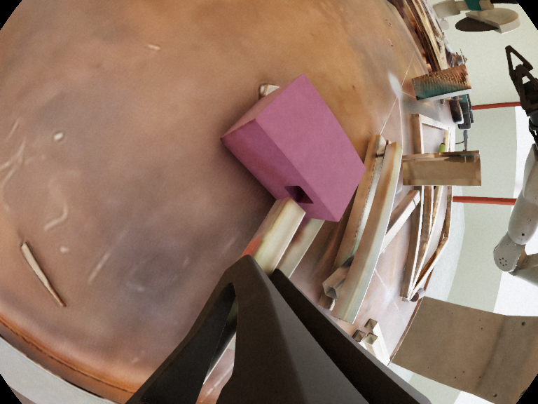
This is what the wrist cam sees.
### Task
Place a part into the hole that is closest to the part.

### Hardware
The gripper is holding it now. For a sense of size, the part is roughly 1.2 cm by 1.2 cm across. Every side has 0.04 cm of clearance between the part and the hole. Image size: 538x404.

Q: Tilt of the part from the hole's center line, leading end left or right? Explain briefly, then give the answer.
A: Leading end at [290, 206]
50 mm back along its center line: [235, 299]
If it were straight, that would be at [229, 294]
The difference has a component of 7.8 px right
At about 2.34 px/mm, that's 7.8 / 2.34 = 3.3 mm
Its rear end leans asin(3.3 / 50) = 4° that way, so its leading end points left
=> left

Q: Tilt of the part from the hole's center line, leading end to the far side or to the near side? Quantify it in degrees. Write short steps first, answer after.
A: If it were straight, the part would be seen about 69° from end-on
It's seen about 62° from end-on
Its rear end leans 69 - 62 = 7° to the near side, so its leading end points to the far side
=> far side, 7°

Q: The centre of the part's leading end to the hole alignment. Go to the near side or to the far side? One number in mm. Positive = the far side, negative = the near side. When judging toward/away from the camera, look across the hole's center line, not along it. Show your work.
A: Leading end at [290, 206], hole at [298, 194]
Gap along the axis ≈ 6.4 mm
Pushed straight in, it lands at [297, 196]
Its miss has a component of 2.2 px to the far side
Scale that way ≈ 0.85 px/mm
Offset = 2.2 / 0.85 = 2.6 mm
=> -2.6

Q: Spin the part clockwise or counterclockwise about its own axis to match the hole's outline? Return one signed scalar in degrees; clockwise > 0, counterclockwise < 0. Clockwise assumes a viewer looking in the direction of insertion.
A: 7

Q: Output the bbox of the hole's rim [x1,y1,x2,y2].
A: [282, 185, 314, 203]

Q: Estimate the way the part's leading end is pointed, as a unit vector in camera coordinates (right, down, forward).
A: [0.49, -0.76, 0.43]

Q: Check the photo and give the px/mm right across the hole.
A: 2.1

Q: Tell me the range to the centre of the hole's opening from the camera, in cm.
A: 10.6 cm
